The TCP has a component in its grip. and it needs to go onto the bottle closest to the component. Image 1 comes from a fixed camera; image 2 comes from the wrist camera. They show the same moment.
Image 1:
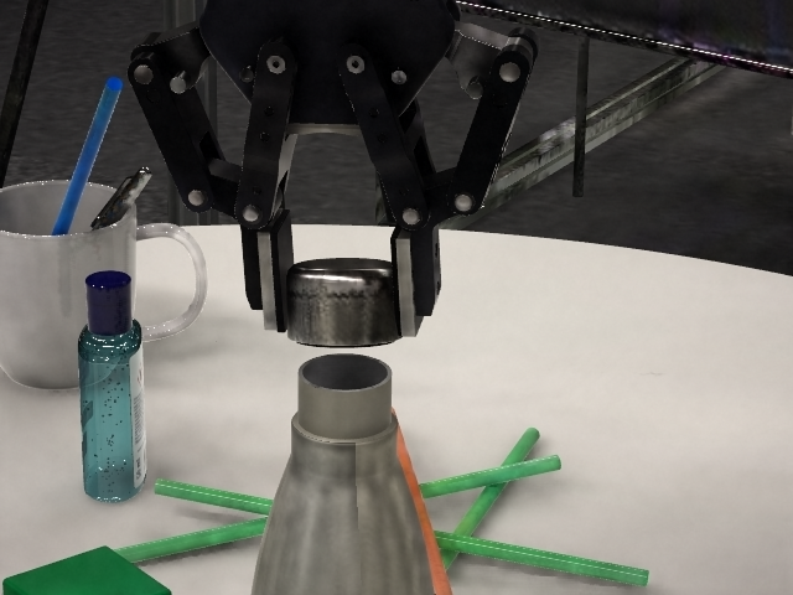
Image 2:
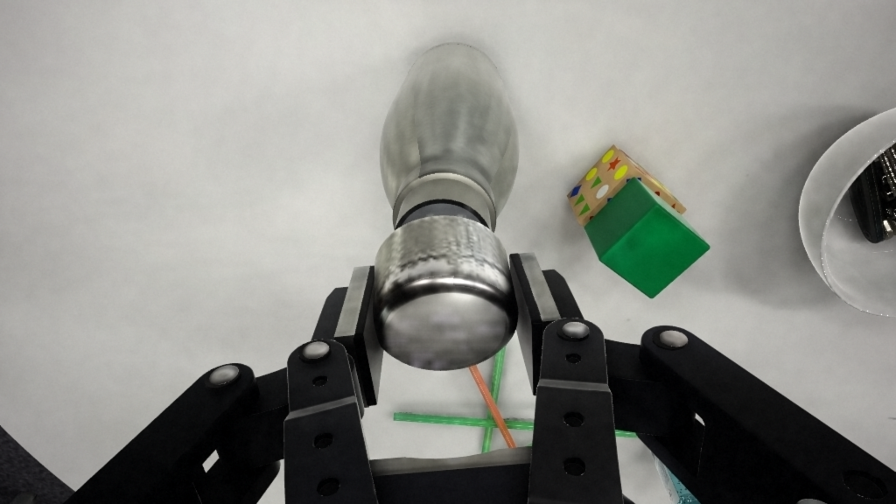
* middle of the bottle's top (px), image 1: (345, 372)
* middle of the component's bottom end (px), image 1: (345, 340)
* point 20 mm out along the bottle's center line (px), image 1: (345, 317)
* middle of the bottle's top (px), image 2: (442, 245)
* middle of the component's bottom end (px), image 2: (441, 263)
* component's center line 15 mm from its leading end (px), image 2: (443, 301)
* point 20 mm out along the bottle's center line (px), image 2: (440, 278)
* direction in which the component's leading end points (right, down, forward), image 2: [-0.06, -0.67, 0.74]
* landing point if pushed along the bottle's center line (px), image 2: (442, 245)
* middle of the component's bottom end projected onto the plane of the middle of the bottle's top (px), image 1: (345, 372)

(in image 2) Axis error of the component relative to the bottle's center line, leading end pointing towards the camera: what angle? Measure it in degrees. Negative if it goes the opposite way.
14

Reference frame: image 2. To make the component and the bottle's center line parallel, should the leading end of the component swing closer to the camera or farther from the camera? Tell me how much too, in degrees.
14 degrees farther

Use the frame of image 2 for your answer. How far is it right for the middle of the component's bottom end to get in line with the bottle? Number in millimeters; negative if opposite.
0.1

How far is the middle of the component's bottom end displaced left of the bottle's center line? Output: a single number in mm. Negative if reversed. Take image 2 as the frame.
0.1

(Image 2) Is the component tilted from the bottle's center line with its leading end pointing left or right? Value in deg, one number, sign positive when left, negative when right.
6

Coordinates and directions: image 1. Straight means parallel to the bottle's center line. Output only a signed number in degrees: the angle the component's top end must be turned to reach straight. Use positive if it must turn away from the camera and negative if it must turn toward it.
-15
